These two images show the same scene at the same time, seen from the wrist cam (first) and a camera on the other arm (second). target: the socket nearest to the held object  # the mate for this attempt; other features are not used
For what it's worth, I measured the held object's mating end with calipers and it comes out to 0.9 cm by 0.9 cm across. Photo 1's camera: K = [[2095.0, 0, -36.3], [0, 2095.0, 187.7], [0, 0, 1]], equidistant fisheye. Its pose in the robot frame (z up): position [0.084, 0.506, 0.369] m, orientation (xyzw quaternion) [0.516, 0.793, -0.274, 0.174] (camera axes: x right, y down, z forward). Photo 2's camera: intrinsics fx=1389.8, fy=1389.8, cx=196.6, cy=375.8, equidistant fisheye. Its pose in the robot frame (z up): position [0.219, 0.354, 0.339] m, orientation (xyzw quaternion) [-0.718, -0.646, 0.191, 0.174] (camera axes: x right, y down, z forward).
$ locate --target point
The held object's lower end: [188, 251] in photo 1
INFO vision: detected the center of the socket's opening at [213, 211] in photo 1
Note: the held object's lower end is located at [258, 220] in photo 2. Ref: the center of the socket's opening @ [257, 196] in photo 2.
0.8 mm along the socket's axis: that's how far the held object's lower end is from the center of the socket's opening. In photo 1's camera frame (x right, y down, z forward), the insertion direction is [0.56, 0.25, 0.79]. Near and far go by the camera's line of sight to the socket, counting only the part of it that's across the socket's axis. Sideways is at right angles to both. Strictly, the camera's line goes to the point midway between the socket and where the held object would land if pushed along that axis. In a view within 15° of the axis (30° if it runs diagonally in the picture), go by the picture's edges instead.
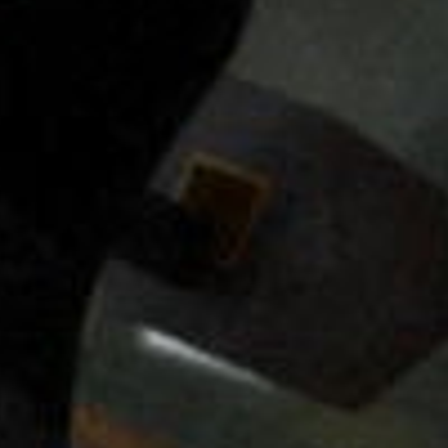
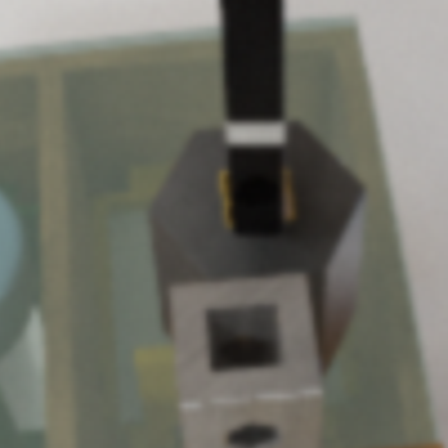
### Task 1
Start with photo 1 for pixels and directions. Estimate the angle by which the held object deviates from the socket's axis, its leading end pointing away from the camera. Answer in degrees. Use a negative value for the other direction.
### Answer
0
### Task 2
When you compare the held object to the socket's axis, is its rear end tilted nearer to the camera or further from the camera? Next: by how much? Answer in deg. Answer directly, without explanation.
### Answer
0 degrees
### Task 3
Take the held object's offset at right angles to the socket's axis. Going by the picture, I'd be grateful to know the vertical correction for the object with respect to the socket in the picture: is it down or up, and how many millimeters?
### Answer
Up, 5.9 mm
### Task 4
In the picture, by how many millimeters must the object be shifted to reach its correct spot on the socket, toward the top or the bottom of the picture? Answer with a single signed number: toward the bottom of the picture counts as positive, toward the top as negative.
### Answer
-5.9 mm
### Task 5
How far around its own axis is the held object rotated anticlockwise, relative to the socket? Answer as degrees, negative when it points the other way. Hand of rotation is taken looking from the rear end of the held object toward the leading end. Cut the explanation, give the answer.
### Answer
-6
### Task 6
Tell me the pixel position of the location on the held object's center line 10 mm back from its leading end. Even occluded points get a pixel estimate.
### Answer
[149, 231]
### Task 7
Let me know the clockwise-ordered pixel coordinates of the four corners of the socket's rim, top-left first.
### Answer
[196, 157], [265, 185], [230, 265], [162, 236]
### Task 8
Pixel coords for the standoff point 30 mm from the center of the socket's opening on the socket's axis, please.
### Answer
[92, 146]
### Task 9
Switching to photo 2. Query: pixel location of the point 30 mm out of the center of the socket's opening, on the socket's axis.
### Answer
[254, 82]
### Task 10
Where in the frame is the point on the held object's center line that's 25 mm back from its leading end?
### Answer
[255, 126]
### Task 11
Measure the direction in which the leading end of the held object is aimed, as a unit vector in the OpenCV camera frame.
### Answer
[0.05, 0.50, 0.86]
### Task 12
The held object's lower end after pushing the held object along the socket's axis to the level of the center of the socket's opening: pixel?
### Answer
[258, 223]
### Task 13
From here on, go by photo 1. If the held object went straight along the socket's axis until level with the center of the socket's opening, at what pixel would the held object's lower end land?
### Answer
[191, 252]
